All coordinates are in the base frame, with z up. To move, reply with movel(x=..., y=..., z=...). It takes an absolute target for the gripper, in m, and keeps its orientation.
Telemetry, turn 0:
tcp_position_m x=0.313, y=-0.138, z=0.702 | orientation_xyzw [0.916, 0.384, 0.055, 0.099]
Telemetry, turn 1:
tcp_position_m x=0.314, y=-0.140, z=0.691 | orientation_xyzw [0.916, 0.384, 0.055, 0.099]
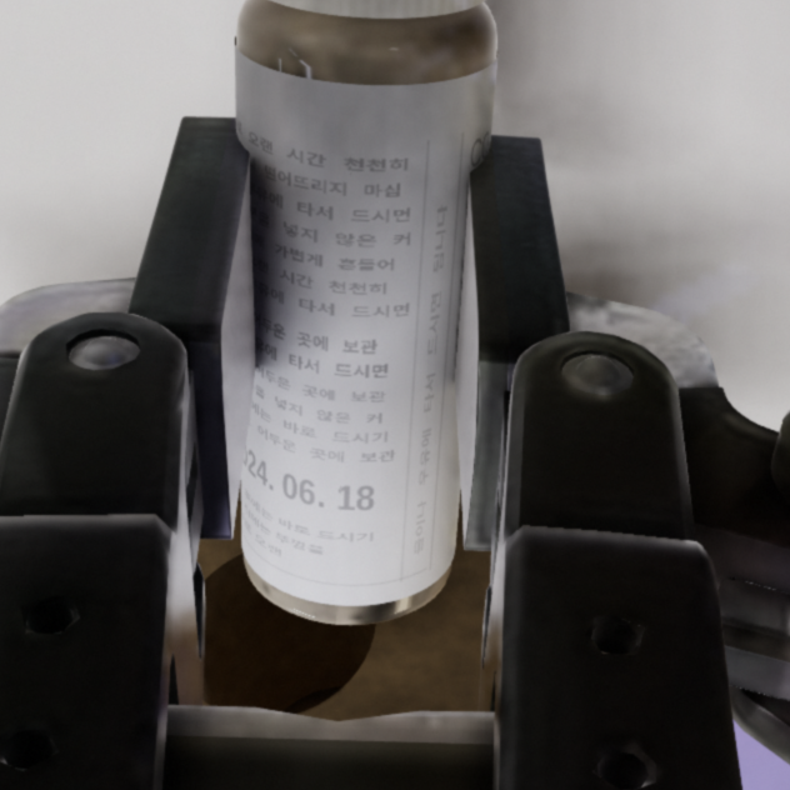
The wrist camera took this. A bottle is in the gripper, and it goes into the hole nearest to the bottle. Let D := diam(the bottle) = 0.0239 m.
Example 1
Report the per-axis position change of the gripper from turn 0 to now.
x=0.001, y=-0.002, z=-0.011
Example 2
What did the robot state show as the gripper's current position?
x=0.314, y=-0.140, z=0.691
